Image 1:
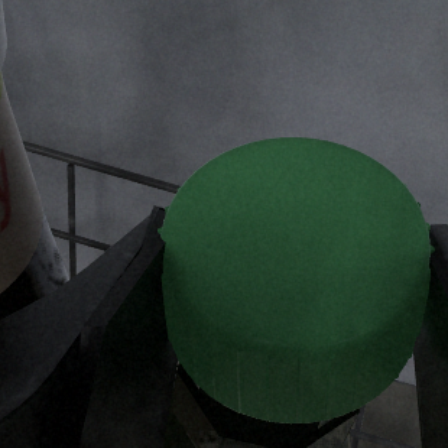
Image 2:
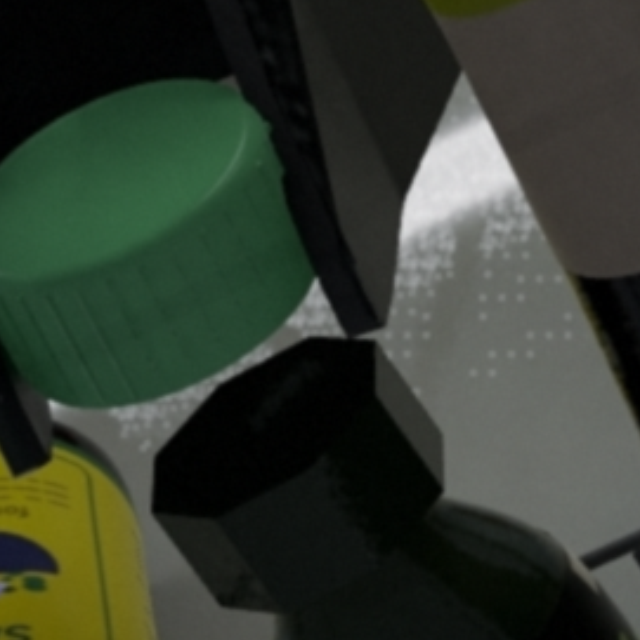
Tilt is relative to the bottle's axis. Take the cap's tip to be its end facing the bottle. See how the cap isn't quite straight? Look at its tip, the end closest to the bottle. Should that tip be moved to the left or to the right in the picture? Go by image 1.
Left

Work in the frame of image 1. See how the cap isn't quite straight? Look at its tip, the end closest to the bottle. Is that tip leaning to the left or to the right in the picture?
Right

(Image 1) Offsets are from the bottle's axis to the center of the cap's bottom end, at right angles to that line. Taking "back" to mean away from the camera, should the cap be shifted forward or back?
back

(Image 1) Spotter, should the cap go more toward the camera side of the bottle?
No

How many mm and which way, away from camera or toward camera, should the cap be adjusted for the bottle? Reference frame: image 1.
0.8 mm away from the camera.

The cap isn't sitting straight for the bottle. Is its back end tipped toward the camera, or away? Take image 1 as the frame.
Away

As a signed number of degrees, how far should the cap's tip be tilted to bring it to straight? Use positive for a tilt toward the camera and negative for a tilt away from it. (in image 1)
-3.3°

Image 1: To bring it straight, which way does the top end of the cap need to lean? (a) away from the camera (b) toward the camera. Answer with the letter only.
b
